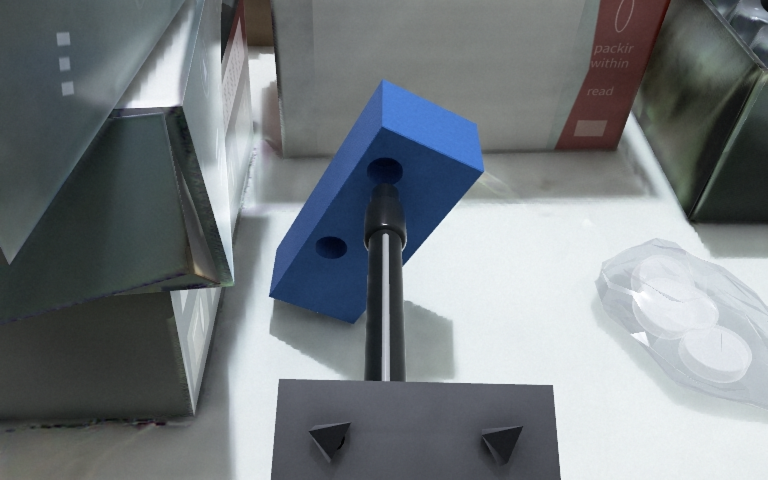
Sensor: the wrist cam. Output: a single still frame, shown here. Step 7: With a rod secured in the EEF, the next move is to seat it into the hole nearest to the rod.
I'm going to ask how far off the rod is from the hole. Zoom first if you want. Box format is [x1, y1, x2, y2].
[300, 130, 470, 300]
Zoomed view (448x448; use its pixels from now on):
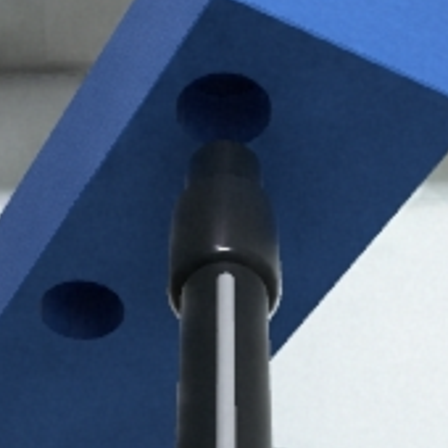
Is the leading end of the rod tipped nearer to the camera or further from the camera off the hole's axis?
Further
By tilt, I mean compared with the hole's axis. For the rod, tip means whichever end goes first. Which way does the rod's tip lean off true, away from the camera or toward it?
Away
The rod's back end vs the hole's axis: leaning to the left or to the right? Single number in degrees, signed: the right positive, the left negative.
0
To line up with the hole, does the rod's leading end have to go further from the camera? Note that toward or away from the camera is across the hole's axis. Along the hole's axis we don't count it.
No
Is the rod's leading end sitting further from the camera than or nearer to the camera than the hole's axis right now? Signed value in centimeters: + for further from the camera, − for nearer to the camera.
0.64
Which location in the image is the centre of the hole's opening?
(223, 110)
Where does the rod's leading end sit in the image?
(224, 170)
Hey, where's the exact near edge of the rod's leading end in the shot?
(224, 136)
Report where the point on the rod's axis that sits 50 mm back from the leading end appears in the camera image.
(224, 335)
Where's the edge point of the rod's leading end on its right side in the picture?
(262, 170)
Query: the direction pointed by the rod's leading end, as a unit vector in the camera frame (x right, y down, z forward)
[0.00, -0.56, 0.83]
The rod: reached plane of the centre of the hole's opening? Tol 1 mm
No
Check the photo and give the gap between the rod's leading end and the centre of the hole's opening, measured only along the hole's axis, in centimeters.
0.85 cm
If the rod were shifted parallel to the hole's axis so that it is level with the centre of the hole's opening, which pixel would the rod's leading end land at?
(224, 138)
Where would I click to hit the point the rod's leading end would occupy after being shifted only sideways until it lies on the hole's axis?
(223, 142)
